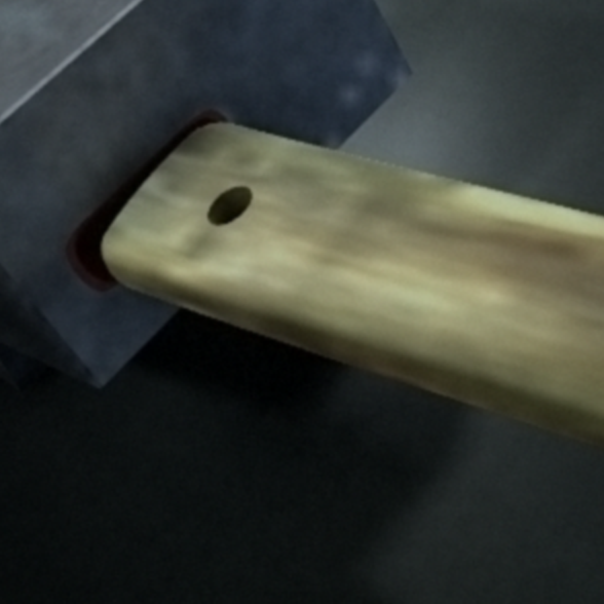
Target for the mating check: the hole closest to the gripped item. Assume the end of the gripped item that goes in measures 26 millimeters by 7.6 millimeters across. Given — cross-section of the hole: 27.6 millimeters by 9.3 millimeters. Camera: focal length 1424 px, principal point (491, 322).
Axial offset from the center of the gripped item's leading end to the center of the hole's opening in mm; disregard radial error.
3 mm
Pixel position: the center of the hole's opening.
(157, 199)
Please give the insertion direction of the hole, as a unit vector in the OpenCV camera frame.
[-0.70, -0.21, 0.68]
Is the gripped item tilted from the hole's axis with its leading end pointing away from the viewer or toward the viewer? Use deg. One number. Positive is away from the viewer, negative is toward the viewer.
0
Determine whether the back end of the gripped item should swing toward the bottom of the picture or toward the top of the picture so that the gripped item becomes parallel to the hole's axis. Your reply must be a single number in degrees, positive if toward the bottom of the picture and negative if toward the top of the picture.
0
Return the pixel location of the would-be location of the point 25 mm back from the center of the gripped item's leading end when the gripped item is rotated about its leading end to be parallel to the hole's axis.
(268, 228)
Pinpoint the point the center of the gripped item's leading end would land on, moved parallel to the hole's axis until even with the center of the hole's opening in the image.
(143, 194)
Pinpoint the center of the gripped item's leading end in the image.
(156, 197)
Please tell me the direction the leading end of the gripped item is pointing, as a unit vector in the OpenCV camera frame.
[-0.70, -0.21, 0.68]
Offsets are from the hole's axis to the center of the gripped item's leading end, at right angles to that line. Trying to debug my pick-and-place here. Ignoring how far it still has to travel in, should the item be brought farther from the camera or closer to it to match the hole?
Farther
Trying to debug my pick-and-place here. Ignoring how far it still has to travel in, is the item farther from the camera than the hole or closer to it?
Closer
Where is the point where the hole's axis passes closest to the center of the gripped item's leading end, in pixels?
(170, 202)
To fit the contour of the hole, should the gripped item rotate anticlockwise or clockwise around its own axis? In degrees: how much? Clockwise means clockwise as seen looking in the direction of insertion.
6° clockwise
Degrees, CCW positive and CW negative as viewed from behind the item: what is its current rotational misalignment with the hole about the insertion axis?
6°
